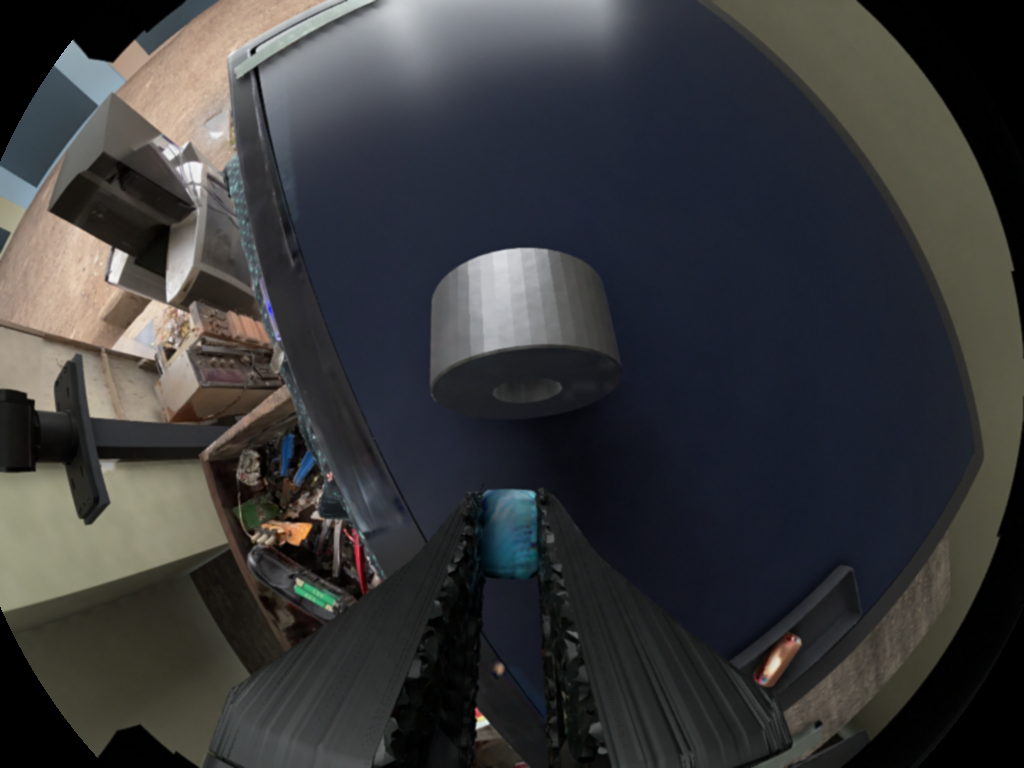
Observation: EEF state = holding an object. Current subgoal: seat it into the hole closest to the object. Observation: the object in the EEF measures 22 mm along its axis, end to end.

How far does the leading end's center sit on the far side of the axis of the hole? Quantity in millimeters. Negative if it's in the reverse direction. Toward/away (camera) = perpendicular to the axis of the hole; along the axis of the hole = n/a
-7.9
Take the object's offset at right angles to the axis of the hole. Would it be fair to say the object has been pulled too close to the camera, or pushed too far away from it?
pulled
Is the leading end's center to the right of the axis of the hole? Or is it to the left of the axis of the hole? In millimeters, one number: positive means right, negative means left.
-7.0
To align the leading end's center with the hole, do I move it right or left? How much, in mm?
Right, 7.0 mm
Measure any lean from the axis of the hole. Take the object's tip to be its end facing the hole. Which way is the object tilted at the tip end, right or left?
Right
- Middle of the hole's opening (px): (527, 391)
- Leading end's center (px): (510, 491)
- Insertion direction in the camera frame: [-0.08, -0.93, 0.37]
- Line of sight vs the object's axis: 84 degrees
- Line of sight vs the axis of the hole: 69 degrees
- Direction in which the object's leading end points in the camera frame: [0.01, -0.93, 0.37]
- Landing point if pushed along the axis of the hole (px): (502, 383)
